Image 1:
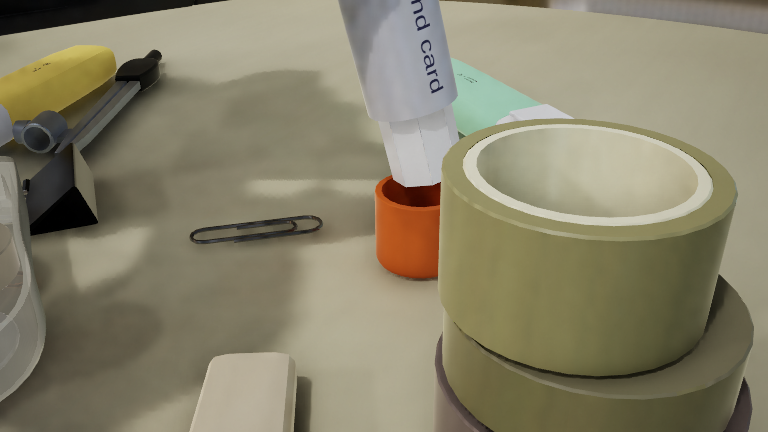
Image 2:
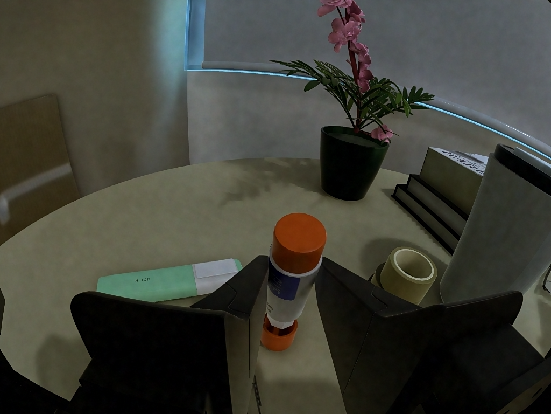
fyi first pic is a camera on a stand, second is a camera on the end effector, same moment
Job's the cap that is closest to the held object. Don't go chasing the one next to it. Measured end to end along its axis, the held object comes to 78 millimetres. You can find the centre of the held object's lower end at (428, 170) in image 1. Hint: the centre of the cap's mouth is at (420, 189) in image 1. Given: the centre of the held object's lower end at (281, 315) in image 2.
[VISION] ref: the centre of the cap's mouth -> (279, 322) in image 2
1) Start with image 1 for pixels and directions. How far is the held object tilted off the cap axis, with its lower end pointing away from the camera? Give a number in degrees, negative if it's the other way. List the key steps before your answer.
If it were straight, the held object would be seen about 65° from end-on
It's seen about 67° from end-on
Its top leans 67 - 65 = 2° away from the camera, so its lower end points toward the camera
Answer: -2
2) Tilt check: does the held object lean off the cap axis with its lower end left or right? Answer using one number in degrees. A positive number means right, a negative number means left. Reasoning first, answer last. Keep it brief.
Lower end at (428, 170)
30 mm back along its center line: (398, 45)
If it were straight, that would be at (431, 42)
The difference has a component of 32.3 px left
At about 4.67 px/mm, that's 32.3 / 4.67 = 6.9 mm
Its top leans asin(6.9 / 30) = 13° that way, so its lower end points right
Answer: 13
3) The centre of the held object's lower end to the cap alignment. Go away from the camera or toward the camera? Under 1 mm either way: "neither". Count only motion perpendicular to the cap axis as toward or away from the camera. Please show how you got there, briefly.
Image 1: lower end at (428, 170), cap at (420, 189)
Image 2: lower end at (281, 315), cap at (279, 322)
Let g be the gap along the axis, d the offset away from image 1's camera, and s the offset to the right in image 1
s ≈ 1.9 mm
In image 1 it looks 4.3 mm out along the axis: 0.9 g + 0.44 d = 4.3
In image 2 it looks 0.1 mm across the axis (right is positive): -0.99 d - 0.1 s = 0.1
Solving: g = 4.9 mm, d = -0.3 mm
Answer: neither
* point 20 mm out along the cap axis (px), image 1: (421, 108)
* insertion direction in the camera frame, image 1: [0.01, 0.88, 0.47]
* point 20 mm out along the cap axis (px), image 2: (284, 303)
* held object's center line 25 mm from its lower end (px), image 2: (285, 298)
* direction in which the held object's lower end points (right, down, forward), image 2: [-0.06, 0.71, 0.70]
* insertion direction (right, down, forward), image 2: [-0.10, 0.85, 0.52]
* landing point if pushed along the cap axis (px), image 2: (280, 320)
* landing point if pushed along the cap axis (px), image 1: (428, 189)
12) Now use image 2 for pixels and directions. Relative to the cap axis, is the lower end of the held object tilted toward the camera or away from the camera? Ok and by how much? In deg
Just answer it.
13° away
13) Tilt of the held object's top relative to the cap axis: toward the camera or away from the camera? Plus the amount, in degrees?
13° toward
